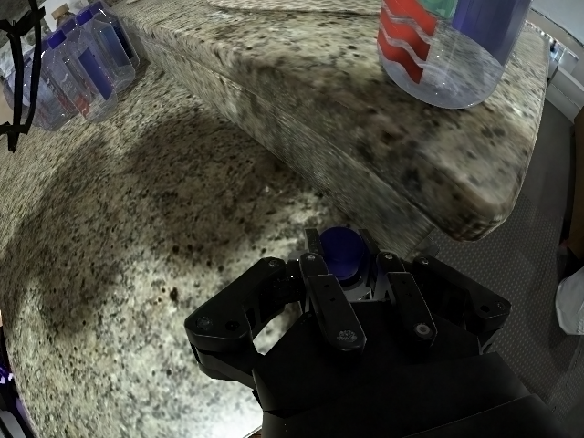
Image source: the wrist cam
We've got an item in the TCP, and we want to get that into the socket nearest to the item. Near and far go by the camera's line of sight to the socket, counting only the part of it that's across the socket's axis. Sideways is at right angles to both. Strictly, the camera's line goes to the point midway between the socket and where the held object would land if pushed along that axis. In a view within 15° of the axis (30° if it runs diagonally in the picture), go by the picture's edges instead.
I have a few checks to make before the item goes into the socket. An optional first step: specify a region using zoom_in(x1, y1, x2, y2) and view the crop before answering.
zoom_in(280, 220, 380, 320)
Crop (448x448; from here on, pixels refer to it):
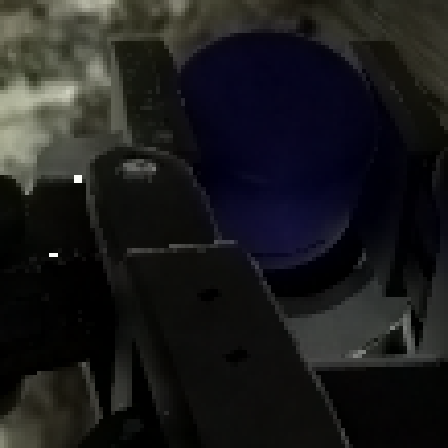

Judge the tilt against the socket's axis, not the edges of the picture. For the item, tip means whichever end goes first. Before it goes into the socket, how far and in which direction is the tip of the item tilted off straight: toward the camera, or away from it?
19° toward the camera

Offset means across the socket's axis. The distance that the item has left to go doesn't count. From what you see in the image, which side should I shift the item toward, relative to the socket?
The right

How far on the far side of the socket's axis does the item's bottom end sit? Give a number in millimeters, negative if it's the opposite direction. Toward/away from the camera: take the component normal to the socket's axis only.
-3.9
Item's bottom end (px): [256, 185]
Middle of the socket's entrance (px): [286, 206]
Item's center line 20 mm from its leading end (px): [277, 98]
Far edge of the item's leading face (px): [283, 114]
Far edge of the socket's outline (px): [314, 123]
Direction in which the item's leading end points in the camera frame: [0.00, 0.70, 0.71]
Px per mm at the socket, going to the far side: 5.9
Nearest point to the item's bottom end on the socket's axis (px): [299, 173]
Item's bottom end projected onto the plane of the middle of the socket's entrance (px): [246, 217]
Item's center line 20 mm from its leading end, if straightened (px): [269, 142]
